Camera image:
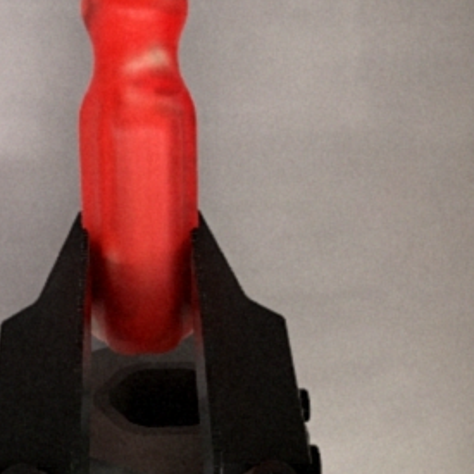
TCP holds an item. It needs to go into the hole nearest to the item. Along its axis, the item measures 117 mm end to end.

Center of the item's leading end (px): [143, 340]
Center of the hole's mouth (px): [167, 395]
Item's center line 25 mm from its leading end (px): [140, 215]
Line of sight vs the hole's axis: 60°
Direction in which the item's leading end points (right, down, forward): [0.03, 0.96, 0.27]
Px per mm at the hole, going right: 5.4
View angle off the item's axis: 63°
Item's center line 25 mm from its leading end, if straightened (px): [139, 215]
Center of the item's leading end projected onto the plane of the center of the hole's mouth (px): [144, 381]
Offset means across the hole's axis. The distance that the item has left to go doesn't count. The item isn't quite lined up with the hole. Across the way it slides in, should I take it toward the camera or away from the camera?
toward
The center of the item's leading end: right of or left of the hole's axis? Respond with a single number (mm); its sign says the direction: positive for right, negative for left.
-4.2
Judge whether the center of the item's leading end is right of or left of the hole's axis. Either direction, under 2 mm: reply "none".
Left
